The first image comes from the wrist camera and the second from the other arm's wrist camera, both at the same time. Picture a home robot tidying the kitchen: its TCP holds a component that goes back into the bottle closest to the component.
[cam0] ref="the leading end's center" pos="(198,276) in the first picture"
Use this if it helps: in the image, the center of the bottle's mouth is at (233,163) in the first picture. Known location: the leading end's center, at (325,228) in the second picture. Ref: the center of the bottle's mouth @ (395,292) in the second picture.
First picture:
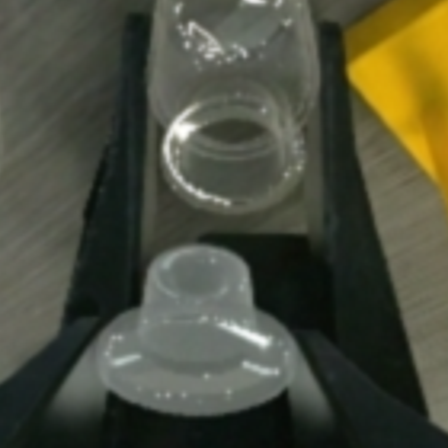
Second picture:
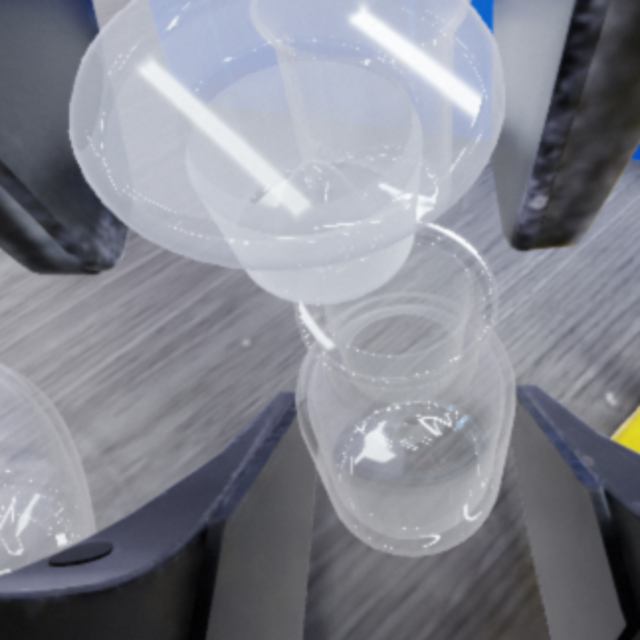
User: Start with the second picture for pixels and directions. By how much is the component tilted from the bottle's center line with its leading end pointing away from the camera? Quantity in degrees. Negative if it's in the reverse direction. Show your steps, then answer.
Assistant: If it were straight, the component would be seen about 44° from end-on
It's seen about 39° from end-on
Its tail end leans 44 - 39 = 5° towards the camera, so its leading end points away from the camera
Final answer: 5
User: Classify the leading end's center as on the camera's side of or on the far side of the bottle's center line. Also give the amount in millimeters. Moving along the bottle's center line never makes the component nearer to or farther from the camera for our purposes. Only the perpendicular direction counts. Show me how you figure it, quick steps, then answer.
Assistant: The second picture: leading end at (325,228), bottle at (395,292)
The first picture: leading end at (198,276), bottle at (233,163)
Let g be the gap along the axis, d the offset away from the second picture's camera, and s the offset to the right in the second picture
s ≈ -8.1 mm
In the second picture it looks 8.3 mm out along the axis: 0.61 g + 0.79 d + 0.05 s = 8.3
In the first picture it looks 23.6 mm out along the axis: 0.63 g - 0.77 d - 0.06 s = 23.6
Solving: g = 25.8 mm, d = -8.9 mm
Final answer: camera's side, 8.9 mm
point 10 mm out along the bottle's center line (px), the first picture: (233,192)
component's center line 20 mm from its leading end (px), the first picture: (196,359)
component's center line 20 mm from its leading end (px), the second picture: (293,91)
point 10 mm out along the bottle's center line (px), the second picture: (391,250)
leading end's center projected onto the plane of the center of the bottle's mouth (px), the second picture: (351,345)
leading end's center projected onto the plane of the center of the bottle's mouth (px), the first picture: (202,194)
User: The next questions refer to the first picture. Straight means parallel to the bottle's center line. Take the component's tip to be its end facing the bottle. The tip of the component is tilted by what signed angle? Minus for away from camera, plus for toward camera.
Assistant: +5°
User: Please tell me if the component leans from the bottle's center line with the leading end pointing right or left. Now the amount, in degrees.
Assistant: 0°
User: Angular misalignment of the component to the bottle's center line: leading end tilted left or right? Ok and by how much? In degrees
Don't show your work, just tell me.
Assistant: 0°
